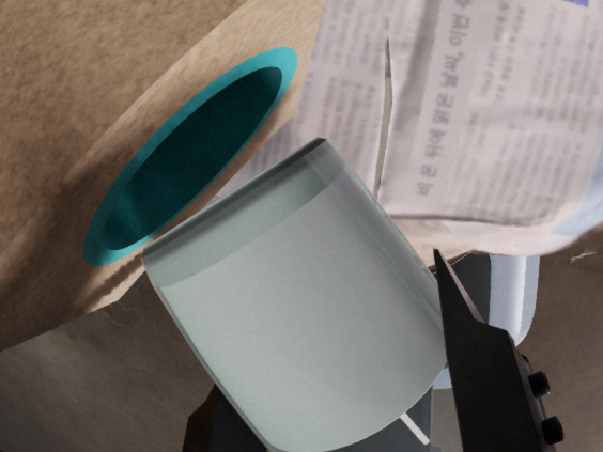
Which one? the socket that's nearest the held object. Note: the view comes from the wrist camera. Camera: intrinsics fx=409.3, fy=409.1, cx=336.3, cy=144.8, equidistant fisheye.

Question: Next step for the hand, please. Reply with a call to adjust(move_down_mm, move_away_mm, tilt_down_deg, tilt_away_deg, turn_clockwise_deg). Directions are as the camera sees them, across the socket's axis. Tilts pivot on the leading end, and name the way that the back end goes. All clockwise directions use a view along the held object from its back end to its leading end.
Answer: adjust(0.5, 6.2, -14, -8, 0)
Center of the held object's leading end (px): [230, 192]
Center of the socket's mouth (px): [197, 162]
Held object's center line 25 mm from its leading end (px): [287, 278]
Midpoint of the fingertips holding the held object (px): [337, 291]
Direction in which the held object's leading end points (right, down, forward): [-0.53, -0.85, -0.05]
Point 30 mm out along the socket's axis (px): [282, 244]
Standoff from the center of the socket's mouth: 12.2 mm
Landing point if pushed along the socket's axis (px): [194, 157]
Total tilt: 16°
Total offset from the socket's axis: 6.2 mm
